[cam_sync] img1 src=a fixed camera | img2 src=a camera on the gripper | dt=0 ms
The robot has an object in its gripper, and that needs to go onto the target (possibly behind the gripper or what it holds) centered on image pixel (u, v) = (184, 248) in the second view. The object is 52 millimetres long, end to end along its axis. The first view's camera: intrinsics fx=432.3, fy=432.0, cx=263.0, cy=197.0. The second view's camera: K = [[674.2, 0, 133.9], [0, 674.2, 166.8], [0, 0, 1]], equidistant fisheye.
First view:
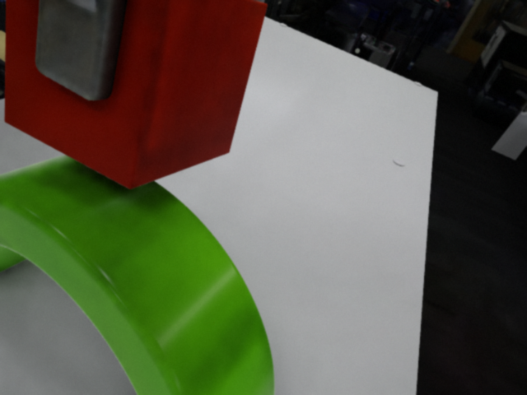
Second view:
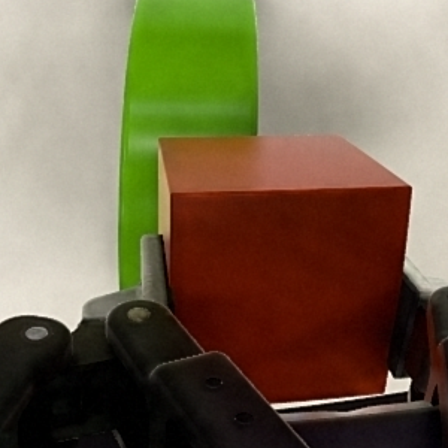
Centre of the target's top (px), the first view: (111, 203)
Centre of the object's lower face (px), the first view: (126, 139)
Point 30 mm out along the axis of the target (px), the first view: (123, 115)
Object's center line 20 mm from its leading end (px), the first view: (135, 79)
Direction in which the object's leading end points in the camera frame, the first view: [-0.26, 0.87, 0.42]
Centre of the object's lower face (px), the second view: (248, 223)
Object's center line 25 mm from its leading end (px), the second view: (265, 257)
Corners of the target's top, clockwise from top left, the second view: (117, 208), (254, 215), (247, 286), (118, 279)
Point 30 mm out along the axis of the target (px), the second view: (179, 302)
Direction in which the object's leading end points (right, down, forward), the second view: [-0.01, -0.25, 0.97]
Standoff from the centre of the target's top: 9.3 mm
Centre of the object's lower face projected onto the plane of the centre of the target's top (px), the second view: (246, 209)
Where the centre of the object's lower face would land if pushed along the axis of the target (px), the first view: (123, 162)
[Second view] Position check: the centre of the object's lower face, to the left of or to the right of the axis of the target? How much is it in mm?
Right, 18.7 mm
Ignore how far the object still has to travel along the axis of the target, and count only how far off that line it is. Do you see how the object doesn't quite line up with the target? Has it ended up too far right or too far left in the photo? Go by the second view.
It's ended up too far right.
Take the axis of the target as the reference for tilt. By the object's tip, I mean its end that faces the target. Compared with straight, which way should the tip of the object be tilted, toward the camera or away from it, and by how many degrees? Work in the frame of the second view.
Toward the camera, 6.5°
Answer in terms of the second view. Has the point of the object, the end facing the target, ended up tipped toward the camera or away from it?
Away from it
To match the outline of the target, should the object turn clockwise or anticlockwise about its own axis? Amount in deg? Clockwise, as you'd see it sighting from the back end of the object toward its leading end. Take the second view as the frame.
Clockwise, 1.7°
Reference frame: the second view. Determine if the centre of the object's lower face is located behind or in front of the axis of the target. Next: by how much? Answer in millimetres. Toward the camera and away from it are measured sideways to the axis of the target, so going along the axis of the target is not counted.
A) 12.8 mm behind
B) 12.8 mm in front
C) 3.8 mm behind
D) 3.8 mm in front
B
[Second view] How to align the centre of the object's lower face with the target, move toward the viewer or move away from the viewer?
Away
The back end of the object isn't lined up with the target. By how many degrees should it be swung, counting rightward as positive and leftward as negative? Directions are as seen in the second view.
-7.0°
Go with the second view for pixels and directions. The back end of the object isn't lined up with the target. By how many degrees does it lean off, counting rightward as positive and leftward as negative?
+7.0°
